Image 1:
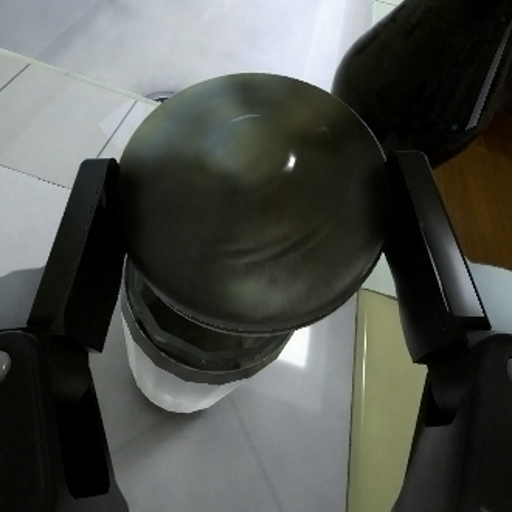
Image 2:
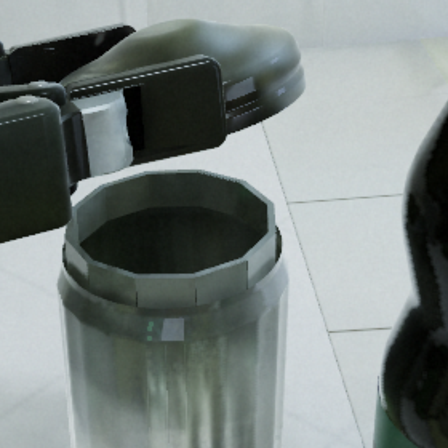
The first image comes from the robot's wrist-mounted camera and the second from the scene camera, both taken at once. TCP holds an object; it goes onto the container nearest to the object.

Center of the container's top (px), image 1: (222, 257)
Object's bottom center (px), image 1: (251, 196)
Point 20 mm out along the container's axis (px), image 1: (233, 230)
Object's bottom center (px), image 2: (178, 111)
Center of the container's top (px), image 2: (169, 219)
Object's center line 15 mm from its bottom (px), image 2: (167, 57)
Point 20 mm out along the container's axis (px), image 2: (167, 158)
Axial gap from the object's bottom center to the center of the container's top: 35 mm
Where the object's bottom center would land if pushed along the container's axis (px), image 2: (180, 221)
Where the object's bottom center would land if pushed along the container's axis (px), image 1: (229, 250)

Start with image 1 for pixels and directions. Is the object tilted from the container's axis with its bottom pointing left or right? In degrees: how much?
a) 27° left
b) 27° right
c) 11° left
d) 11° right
d

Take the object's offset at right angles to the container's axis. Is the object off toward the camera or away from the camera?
away from the camera

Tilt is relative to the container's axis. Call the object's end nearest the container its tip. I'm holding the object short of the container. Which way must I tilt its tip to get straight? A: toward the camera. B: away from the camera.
A

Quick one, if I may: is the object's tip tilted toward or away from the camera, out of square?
Away
